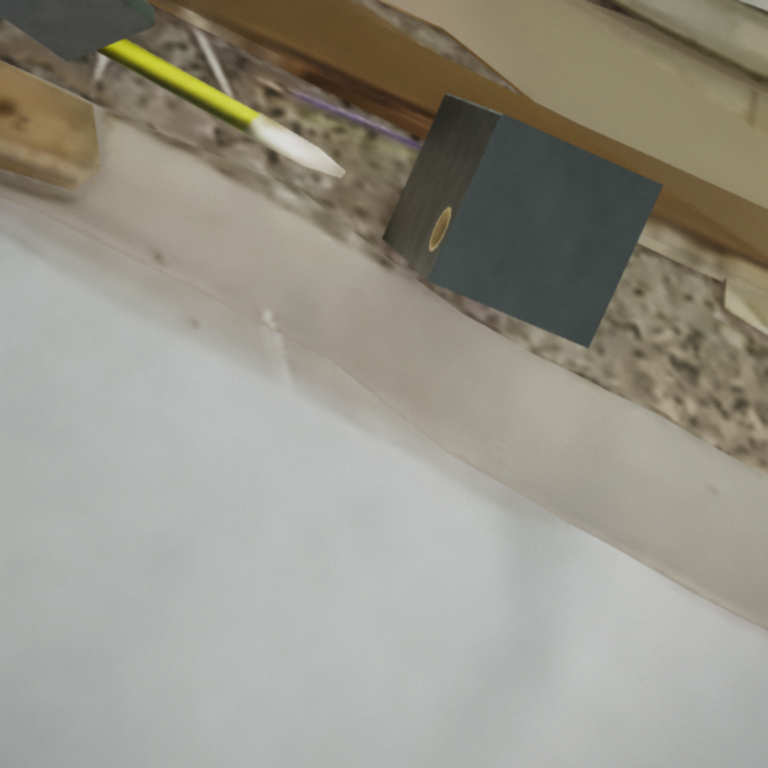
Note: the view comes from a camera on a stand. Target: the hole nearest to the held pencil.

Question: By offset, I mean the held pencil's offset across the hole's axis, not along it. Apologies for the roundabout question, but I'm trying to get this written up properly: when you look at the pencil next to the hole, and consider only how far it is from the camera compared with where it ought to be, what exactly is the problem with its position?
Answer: It's too close to the camera

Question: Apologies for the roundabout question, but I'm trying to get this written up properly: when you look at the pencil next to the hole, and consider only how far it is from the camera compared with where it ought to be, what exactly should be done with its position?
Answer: Move it farther from the camera

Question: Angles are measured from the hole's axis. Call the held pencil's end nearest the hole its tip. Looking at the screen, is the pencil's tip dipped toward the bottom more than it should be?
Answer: Yes

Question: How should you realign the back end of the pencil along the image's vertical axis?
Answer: Tilt it down

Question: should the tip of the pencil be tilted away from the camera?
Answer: yes

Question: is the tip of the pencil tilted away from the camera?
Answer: no

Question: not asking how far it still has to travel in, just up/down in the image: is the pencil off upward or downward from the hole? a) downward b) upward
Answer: b
